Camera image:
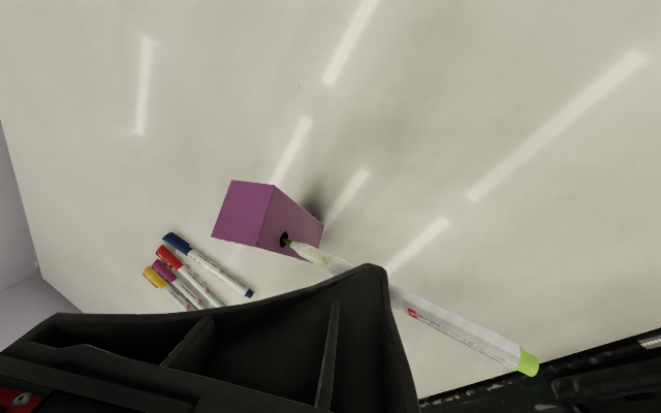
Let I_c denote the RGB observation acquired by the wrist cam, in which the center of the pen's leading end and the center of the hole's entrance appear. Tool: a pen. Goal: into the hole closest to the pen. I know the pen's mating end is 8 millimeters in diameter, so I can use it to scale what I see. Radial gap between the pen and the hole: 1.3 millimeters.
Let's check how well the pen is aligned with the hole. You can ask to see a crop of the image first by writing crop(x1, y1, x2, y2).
crop(240, 180, 350, 290)
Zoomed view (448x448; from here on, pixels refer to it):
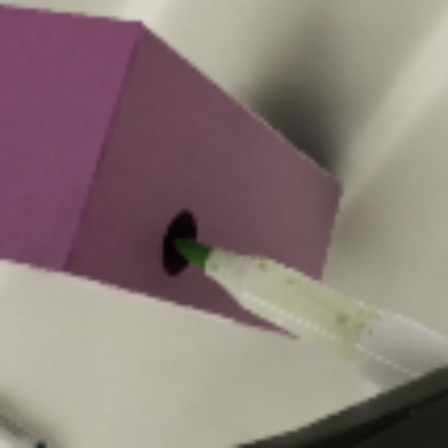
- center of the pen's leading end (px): (175,242)
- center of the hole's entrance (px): (179,243)
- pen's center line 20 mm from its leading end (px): (282,296)
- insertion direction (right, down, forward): [-0.94, -0.13, 0.32]
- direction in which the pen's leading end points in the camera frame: [-0.87, -0.36, 0.35]
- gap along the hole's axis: 1 mm
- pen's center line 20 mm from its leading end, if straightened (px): (291,266)
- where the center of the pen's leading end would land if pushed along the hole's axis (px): (172,241)
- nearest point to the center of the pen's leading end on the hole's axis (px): (183,243)
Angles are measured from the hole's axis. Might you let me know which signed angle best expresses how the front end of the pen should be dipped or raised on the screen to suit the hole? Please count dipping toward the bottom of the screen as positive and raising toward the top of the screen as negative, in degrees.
+13°
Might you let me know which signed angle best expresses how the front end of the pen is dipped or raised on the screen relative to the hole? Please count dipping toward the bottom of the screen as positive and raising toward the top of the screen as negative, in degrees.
-13°
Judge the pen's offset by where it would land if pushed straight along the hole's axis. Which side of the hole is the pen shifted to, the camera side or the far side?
The camera side, 2 mm.
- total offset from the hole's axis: 2 mm
